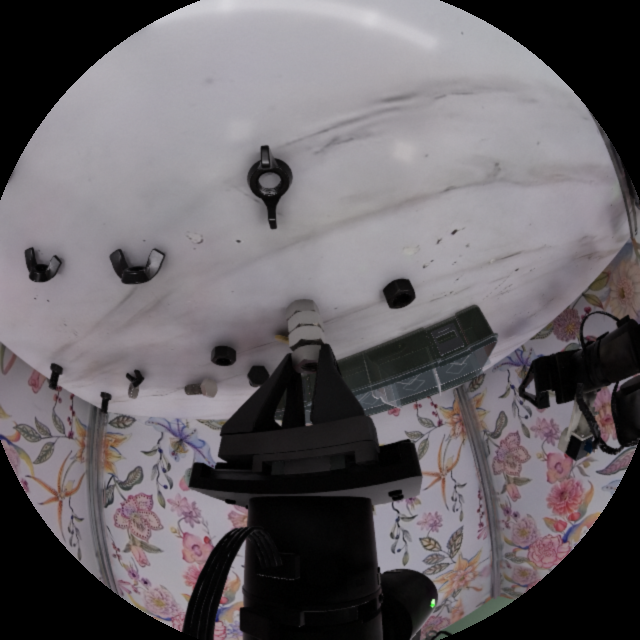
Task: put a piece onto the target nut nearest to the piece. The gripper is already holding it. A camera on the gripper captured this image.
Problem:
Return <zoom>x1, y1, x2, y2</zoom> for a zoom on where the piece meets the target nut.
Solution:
<zoom>280, 310, 380, 410</zoom>
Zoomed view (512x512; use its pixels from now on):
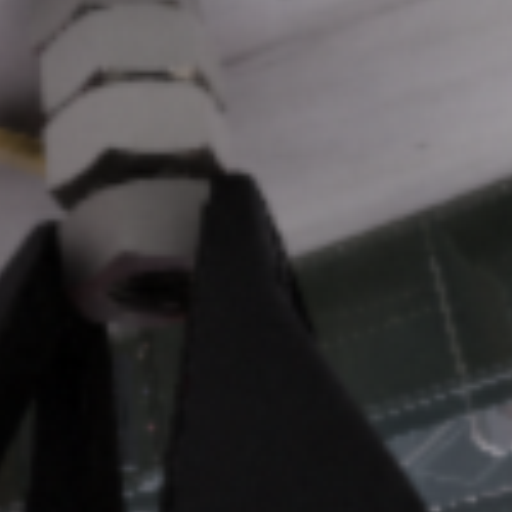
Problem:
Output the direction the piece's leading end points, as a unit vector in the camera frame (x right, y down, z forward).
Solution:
[-0.14, -0.82, 0.56]
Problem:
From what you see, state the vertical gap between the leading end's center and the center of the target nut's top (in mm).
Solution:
1.6 mm
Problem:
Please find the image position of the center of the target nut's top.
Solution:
(147, 196)
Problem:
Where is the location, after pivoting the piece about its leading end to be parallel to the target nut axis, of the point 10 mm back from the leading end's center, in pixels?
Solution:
(158, 282)
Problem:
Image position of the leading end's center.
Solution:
(149, 216)
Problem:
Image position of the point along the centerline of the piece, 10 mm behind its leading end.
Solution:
(158, 281)
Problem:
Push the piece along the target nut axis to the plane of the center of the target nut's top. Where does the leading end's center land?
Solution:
(147, 206)
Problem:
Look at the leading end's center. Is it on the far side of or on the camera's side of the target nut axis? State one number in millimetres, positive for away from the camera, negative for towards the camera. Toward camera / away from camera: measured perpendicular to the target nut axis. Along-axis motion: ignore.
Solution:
+2.9
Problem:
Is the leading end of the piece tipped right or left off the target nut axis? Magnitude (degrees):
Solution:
0 degrees
